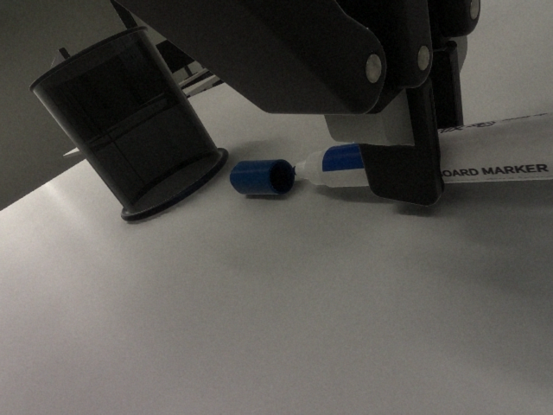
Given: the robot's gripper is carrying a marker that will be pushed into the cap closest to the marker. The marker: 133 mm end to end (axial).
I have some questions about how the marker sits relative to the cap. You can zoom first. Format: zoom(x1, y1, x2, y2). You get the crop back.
zoom(250, 110, 350, 210)
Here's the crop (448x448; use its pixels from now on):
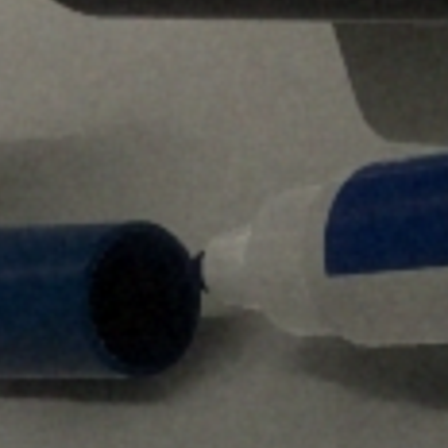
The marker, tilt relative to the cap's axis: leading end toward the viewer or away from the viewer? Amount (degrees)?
1 degree away
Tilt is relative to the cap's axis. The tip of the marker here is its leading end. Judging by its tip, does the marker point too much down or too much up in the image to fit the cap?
down
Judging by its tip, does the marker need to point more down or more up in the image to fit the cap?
up
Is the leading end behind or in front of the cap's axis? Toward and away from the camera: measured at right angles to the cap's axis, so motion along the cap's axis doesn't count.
in front
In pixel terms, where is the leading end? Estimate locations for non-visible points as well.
(189, 272)
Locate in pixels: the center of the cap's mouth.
(143, 299)
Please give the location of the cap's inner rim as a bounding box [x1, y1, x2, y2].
[89, 232, 194, 366]
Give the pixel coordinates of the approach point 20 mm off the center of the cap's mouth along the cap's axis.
(278, 297)
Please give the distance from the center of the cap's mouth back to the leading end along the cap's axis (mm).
9
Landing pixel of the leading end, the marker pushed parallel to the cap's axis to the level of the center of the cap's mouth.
(134, 274)
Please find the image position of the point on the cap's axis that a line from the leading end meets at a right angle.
(199, 298)
